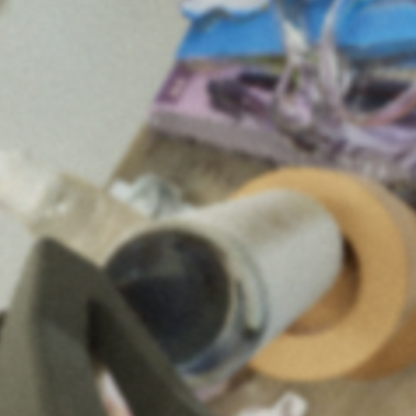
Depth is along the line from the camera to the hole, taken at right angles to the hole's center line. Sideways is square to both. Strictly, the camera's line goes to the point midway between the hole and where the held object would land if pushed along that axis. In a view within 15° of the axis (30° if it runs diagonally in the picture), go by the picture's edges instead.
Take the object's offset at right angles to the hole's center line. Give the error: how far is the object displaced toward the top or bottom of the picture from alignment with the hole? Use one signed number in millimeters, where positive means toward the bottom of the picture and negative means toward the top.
-10.0 mm

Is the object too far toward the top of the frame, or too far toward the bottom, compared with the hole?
Too far toward the top

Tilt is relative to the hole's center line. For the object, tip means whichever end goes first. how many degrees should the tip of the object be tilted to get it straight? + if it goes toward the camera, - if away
+2°

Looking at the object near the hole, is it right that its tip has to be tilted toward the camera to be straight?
Yes

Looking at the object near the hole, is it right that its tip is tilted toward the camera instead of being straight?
No

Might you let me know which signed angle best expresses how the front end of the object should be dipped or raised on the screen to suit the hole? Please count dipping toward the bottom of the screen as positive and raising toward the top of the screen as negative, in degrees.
+5°

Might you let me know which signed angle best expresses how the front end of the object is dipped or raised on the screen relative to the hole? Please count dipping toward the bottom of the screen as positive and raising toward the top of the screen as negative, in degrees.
-5°

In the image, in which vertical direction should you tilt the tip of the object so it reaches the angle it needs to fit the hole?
Down
